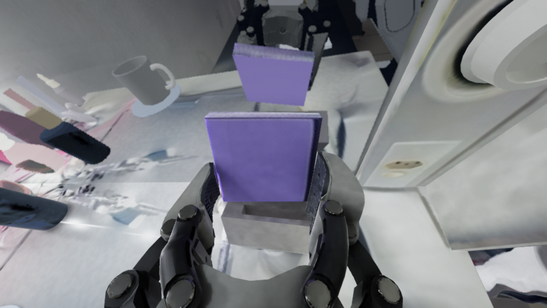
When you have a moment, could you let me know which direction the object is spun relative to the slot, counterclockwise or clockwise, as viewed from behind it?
Counterclockwise
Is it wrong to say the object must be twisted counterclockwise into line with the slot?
Yes
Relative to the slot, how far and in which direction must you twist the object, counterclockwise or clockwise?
Twist it 7° clockwise.
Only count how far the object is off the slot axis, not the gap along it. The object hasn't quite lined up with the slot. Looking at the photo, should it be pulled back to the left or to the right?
It should be pulled back to the right.
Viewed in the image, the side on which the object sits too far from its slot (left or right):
Left
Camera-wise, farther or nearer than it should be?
Nearer
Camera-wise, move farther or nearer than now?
Farther
